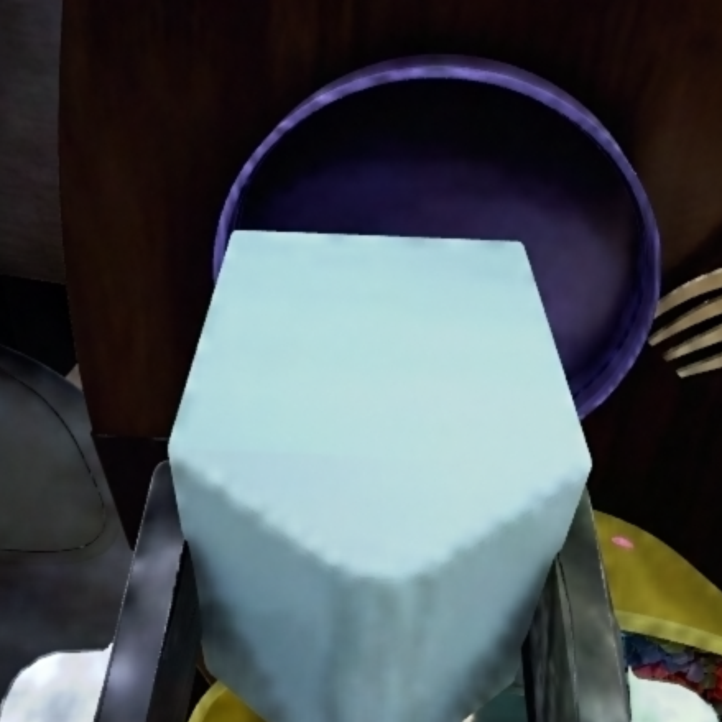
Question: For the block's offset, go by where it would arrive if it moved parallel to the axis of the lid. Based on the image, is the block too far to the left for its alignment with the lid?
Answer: Yes
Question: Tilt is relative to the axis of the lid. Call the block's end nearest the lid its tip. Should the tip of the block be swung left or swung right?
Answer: It should be swung right.
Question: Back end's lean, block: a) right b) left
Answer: a
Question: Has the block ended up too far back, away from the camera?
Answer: Yes
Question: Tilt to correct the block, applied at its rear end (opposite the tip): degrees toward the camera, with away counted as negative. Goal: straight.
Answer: 2.8°
